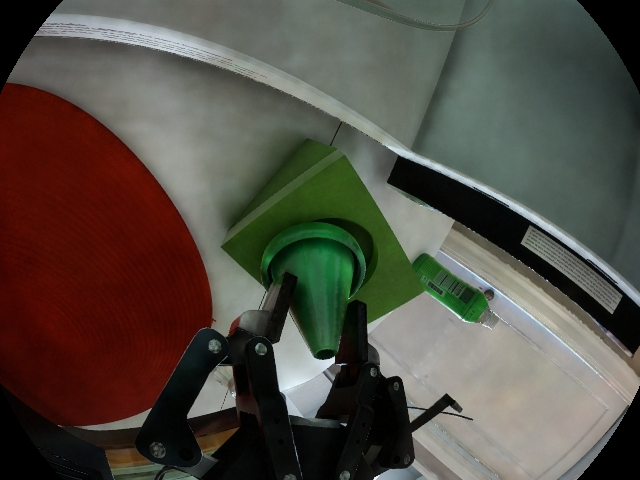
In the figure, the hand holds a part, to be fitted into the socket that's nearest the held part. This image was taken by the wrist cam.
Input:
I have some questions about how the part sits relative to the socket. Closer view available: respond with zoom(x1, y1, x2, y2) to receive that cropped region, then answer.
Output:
zoom(220, 120, 470, 370)
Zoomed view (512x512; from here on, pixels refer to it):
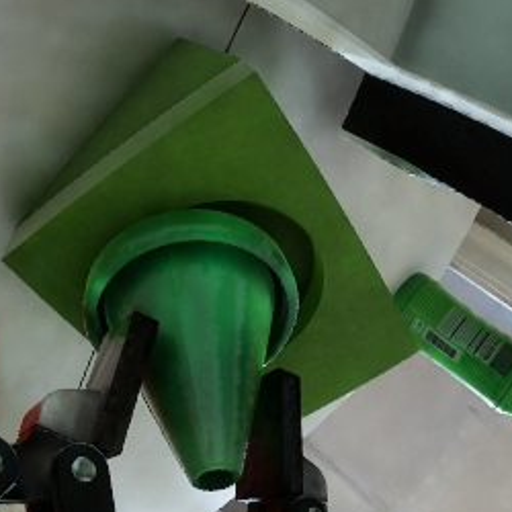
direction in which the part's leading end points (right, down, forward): [-0.11, -0.51, 0.85]
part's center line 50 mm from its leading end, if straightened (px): (205, 416)
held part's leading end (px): (189, 302)
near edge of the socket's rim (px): (208, 202)

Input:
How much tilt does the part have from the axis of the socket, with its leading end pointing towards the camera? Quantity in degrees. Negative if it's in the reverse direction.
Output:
1

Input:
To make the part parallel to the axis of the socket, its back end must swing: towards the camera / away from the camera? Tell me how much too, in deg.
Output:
towards, 1°
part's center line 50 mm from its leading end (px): (206, 418)
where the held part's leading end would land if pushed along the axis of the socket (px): (189, 300)
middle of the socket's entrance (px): (222, 296)
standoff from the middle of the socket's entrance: 0.6 mm
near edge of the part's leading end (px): (171, 210)
